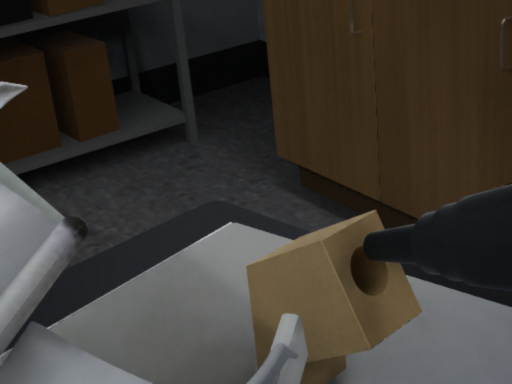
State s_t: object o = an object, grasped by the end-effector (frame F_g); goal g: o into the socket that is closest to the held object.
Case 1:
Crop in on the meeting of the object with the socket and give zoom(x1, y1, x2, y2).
zoom(250, 130, 490, 370)
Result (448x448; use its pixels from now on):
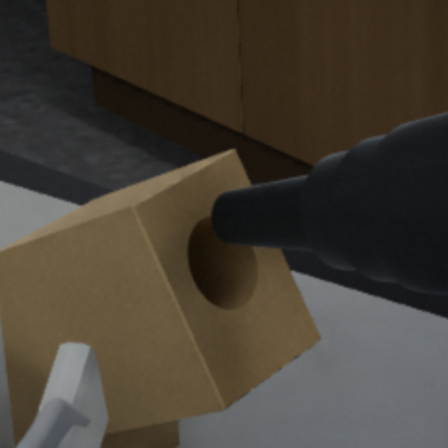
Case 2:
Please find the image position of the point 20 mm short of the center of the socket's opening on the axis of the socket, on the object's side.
[301, 239]
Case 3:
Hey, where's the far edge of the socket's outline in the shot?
[254, 252]
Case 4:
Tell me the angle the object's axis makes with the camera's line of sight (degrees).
39
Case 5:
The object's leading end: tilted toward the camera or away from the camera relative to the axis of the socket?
Away
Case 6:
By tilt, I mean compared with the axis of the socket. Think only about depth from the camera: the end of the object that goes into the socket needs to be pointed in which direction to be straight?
Toward the camera
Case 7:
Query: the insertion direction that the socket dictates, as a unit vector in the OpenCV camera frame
[-0.61, 0.27, 0.75]
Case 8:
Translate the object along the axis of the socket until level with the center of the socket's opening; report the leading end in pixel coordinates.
[206, 225]
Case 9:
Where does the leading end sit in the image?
[232, 217]
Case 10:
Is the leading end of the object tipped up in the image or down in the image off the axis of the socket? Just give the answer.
Up
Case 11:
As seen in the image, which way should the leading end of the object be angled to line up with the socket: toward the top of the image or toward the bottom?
bottom
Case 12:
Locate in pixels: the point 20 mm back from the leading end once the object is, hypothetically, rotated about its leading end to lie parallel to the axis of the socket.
[312, 192]
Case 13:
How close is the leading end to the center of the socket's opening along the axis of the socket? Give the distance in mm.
7 mm
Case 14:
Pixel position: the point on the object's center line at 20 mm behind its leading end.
[305, 213]
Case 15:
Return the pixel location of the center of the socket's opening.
[223, 262]
